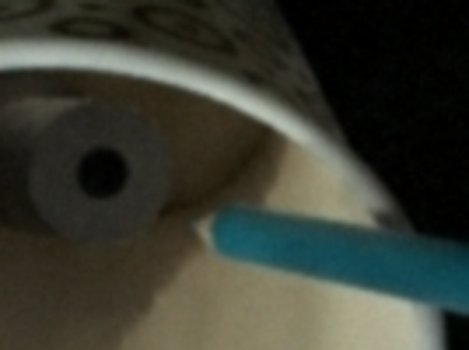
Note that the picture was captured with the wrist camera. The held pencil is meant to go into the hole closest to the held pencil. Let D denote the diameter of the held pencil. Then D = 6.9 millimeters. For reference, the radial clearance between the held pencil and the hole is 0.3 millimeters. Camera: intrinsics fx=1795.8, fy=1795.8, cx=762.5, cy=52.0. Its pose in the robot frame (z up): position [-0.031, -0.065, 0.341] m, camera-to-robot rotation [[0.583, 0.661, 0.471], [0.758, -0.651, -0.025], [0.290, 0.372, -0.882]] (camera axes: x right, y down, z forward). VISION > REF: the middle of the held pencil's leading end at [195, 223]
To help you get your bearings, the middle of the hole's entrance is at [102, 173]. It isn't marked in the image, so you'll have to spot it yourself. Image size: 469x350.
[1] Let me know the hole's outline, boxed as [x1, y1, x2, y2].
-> [76, 147, 128, 199]
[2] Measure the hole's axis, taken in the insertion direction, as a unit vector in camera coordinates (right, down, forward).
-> [-0.63, 0.01, 0.78]
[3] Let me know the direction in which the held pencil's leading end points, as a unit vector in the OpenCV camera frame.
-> [-0.62, 0.00, 0.79]
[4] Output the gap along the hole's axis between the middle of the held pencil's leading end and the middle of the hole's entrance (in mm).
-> 32.8
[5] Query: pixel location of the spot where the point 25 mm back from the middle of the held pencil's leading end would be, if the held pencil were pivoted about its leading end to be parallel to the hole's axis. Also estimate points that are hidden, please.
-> [274, 235]
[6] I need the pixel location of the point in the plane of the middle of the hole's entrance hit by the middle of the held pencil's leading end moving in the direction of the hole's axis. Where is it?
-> [109, 209]
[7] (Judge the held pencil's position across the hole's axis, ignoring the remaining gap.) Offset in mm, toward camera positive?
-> -2.0 mm
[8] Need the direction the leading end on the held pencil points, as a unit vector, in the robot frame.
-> [0.01, -0.49, -0.87]
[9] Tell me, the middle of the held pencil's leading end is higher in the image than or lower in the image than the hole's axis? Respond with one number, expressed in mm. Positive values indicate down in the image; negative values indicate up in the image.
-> +5.0
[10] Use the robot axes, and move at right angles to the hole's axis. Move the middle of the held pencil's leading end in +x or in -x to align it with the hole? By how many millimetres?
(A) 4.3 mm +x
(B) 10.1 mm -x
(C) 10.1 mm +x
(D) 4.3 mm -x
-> D
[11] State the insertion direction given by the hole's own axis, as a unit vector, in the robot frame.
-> [0.01, -0.50, -0.86]
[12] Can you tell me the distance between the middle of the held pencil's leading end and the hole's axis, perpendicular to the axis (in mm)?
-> 5.4
